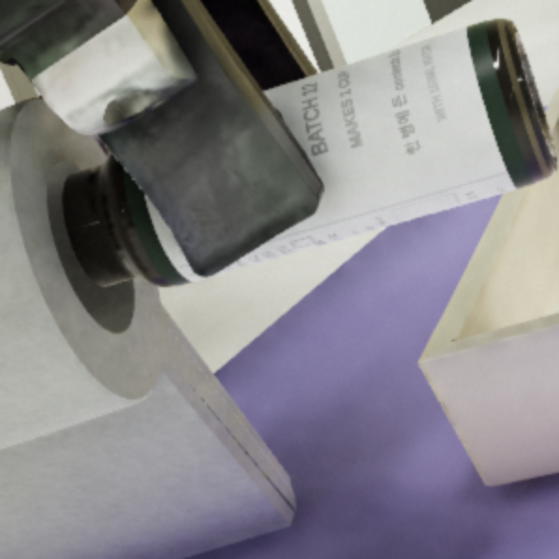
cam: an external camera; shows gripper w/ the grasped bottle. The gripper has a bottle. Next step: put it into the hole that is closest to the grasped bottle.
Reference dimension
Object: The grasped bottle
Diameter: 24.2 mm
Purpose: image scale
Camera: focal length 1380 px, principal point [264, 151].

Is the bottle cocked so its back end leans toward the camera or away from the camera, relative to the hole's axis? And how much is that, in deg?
toward, 1 degree
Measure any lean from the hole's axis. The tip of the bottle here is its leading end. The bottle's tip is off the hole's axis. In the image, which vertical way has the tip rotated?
Up
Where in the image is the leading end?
[90, 229]
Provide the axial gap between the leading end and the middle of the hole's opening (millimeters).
1 mm
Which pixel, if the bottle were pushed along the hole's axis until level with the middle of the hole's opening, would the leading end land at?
[86, 230]
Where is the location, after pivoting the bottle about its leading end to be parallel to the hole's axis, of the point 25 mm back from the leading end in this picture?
[238, 174]
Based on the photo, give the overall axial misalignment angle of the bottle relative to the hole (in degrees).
3 degrees
